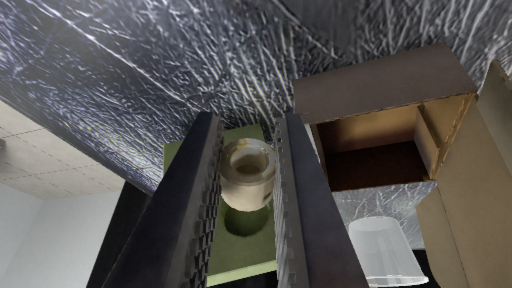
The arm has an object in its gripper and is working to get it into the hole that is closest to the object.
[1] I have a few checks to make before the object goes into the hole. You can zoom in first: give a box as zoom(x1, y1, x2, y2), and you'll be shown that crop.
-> zoom(160, 100, 330, 270)
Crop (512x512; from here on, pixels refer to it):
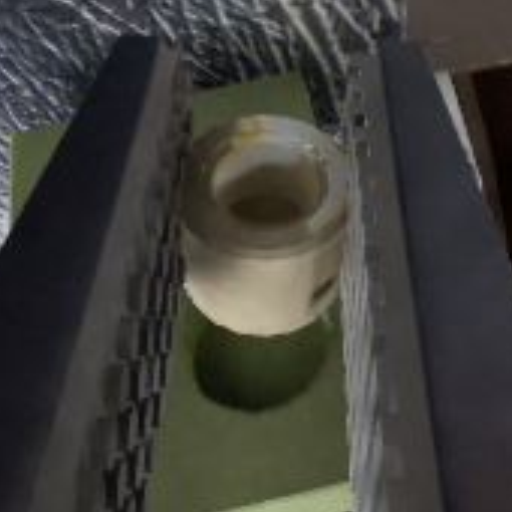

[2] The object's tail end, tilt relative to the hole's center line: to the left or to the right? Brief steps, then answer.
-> Leading end at (263, 265)
10 mm back along its center line: (264, 215)
If it were straight, that would be at (252, 225)
The difference has a component of 15.0 px to the right
At about 9.28 px/mm, that's 15.0 / 9.28 = 1.6 mm
Its tail end leans asin(1.6 / 10) = 9° that way, so its leading end points to the left
So: right

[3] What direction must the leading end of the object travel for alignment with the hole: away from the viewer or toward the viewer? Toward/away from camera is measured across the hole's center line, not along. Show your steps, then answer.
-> Leading end at (263, 265), hole at (255, 334)
Gap along the axis ≈ 29.6 mm
Pushed straight in, it lands at (288, 350)
Its miss has a component of 27.0 px toward the viewer
Scale that way ≈ 6.36 px/mm
Offset = 27.0 / 6.36 = 4.2 mm
So: away

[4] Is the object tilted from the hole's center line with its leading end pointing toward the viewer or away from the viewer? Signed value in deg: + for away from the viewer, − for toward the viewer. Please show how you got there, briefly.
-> Leading end at (263, 265)
10 mm back along its center line: (264, 215)
If it were straight, that would be at (252, 225)
The difference has a component of 6.1 px away from the viewer
At about 8.08 px/mm, that's 6.1 / 8.08 = 0.8 mm
Its tail end leans asin(0.8 / 10) = 5° that way, so its leading end points toward the viewer
So: -5
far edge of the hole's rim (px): (234, 268)
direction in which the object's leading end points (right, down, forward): [-0.03, 0.68, 0.74]
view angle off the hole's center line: 22°
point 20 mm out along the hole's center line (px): (235, 279)
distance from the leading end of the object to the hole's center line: 5.8 mm
